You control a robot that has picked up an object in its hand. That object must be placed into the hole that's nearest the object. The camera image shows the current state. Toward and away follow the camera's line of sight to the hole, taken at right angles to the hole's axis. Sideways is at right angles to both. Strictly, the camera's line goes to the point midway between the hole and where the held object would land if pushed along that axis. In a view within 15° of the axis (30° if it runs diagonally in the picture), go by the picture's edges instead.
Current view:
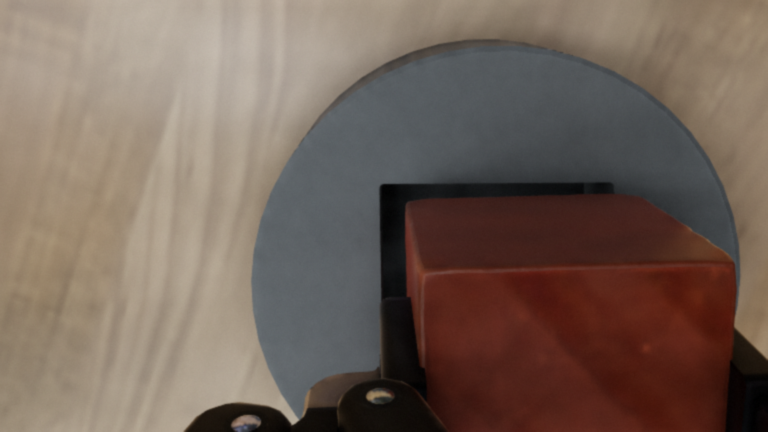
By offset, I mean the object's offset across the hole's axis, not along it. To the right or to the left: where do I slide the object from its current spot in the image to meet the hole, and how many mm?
To the left, 4.3 mm
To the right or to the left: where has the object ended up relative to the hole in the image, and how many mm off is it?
To the right, 4.3 mm
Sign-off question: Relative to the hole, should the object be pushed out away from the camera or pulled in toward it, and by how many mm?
In toward the camera, 2.8 mm
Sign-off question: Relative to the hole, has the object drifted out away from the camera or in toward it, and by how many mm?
Out away from the camera, 2.8 mm
